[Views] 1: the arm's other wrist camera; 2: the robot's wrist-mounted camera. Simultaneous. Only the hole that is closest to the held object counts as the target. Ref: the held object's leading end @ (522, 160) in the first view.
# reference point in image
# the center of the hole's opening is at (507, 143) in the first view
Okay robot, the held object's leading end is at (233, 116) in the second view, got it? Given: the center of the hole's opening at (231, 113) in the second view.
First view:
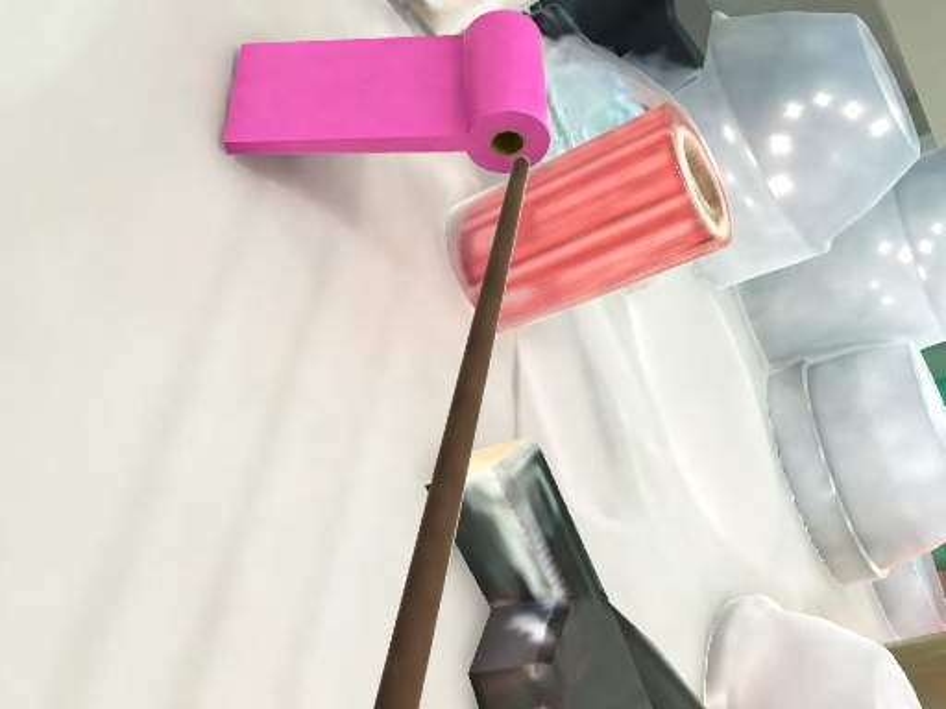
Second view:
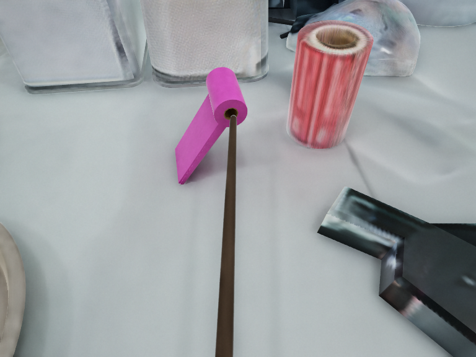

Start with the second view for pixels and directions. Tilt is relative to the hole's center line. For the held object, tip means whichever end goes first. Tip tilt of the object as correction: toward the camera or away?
As correction, the tip should be tilted 2° away from the camera.
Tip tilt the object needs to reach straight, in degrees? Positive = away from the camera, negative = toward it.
+2°
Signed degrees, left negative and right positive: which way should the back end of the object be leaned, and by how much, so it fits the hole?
+13°
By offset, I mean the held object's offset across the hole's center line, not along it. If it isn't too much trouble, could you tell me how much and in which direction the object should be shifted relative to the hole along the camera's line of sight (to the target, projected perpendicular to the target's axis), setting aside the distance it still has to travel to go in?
3.7 mm away from the camera
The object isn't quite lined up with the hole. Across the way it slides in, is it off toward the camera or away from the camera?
toward
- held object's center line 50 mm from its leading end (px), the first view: (488, 308)
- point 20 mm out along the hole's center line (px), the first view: (510, 203)
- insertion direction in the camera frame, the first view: [-0.02, -0.84, 0.55]
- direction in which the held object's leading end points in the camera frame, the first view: [0.17, -0.75, 0.64]
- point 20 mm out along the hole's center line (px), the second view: (237, 134)
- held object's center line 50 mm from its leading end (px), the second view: (230, 184)
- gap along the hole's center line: 8.2 mm
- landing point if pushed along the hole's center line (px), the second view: (231, 108)
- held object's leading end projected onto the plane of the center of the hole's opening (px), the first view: (520, 136)
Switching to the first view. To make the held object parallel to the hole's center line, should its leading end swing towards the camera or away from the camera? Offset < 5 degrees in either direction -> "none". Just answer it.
towards
